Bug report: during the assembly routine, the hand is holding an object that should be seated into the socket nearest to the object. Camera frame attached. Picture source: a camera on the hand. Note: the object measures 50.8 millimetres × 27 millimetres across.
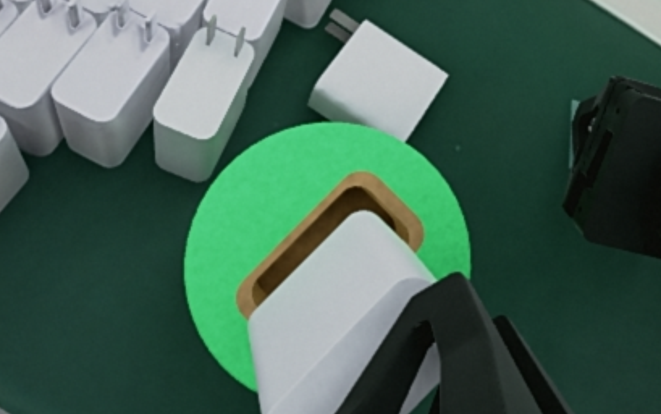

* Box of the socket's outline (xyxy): [242, 177, 418, 354]
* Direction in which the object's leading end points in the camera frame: [-0.27, -0.18, 0.94]
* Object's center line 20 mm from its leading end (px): (346, 321)
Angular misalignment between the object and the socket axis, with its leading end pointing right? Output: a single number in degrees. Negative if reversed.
-7
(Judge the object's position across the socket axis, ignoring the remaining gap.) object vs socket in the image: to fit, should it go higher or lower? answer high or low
high
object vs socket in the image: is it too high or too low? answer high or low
low
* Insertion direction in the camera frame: [-0.16, 0.03, 0.99]
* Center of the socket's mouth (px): (332, 265)
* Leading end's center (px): (332, 292)
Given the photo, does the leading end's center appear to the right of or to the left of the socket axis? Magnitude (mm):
Left, 1.8 mm
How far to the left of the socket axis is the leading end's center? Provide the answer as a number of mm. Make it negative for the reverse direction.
1.8
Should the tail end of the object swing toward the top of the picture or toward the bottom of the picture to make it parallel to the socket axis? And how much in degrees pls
Up, 12 degrees
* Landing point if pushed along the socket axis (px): (326, 274)
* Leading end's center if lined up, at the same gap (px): (338, 281)
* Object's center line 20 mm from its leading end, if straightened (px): (337, 306)
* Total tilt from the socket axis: 14 degrees
